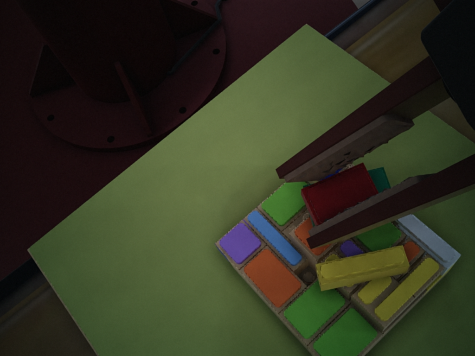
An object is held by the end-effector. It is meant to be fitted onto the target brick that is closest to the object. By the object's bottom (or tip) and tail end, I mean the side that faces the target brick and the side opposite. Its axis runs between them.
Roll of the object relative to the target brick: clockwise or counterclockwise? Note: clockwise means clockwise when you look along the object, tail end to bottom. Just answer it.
counterclockwise

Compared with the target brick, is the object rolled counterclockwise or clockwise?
counterclockwise

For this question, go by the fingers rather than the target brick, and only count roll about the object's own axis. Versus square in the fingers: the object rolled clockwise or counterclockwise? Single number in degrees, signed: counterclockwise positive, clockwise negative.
1

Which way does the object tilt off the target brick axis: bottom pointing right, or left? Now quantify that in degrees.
left, 5°

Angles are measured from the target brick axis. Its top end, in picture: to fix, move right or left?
left

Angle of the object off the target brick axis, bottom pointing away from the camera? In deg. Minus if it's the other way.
12

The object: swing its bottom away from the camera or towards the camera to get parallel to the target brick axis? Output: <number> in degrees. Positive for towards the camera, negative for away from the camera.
12

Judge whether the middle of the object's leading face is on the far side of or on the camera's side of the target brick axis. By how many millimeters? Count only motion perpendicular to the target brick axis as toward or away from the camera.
camera's side, 5.8 mm

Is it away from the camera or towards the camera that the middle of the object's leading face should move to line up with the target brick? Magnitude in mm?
away, 5.8 mm

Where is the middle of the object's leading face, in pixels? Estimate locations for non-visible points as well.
(339, 200)

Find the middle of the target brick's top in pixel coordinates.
(348, 192)

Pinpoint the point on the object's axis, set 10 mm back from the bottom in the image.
(342, 195)

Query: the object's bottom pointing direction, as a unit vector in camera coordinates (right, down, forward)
[0.11, 0.23, 0.97]

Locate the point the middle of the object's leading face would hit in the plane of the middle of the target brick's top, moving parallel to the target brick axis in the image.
(339, 205)

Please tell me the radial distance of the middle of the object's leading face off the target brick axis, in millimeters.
6.6 mm
